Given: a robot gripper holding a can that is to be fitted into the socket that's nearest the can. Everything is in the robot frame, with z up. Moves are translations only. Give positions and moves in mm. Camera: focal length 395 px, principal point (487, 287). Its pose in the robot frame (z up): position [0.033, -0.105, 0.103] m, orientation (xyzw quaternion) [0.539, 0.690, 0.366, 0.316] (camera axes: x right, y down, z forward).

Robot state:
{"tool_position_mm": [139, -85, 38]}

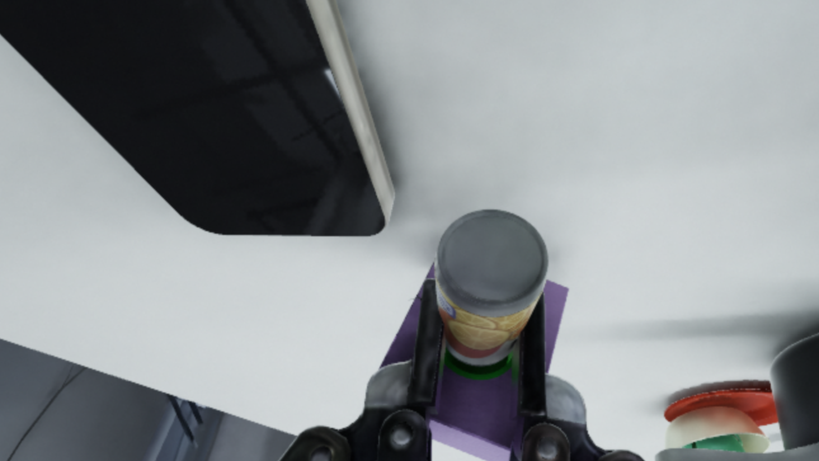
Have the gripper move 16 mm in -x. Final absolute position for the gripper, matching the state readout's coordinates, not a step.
[123, -85, 38]

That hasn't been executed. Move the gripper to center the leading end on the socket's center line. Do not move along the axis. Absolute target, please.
[139, -84, 38]
